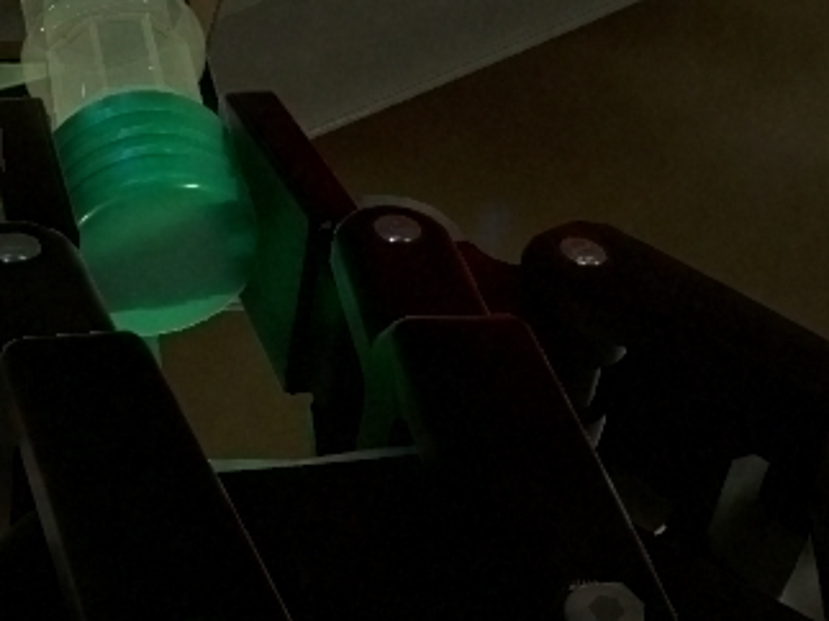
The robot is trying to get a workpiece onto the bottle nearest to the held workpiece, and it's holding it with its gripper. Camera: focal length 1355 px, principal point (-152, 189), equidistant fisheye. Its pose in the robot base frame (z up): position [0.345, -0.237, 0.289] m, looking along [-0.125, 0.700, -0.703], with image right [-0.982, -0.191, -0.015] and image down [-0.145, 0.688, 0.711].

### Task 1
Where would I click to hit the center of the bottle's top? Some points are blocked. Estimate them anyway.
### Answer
(130, 141)
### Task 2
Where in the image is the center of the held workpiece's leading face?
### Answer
(135, 168)
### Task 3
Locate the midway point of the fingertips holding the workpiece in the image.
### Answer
(129, 164)
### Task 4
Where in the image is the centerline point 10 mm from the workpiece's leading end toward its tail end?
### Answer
(147, 222)
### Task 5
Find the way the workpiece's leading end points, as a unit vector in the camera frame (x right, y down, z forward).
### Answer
[0.01, -0.65, 0.76]
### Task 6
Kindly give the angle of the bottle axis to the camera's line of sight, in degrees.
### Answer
44.3
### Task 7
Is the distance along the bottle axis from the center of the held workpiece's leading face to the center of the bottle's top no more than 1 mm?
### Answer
no
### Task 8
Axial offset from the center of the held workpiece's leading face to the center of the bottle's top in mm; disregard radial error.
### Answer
4.7 mm
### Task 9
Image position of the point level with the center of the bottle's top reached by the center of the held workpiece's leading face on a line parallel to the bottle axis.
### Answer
(130, 143)
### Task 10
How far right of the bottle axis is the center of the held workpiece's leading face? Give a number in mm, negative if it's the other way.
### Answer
-0.1
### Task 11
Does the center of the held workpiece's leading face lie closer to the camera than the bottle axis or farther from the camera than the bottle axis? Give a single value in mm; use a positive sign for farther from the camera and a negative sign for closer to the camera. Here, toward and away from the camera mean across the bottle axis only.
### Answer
0.2
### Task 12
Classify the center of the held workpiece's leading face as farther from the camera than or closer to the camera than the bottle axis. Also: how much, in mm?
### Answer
0.2 mm farther
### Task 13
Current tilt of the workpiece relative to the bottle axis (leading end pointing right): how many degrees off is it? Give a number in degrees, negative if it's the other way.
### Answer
-1.7
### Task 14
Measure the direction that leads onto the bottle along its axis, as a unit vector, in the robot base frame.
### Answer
[0.00, 0.00, -1.00]
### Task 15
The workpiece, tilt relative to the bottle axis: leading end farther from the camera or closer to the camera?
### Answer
farther
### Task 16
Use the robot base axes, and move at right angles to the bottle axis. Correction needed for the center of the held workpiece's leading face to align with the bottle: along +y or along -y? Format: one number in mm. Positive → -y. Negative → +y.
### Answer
0.3
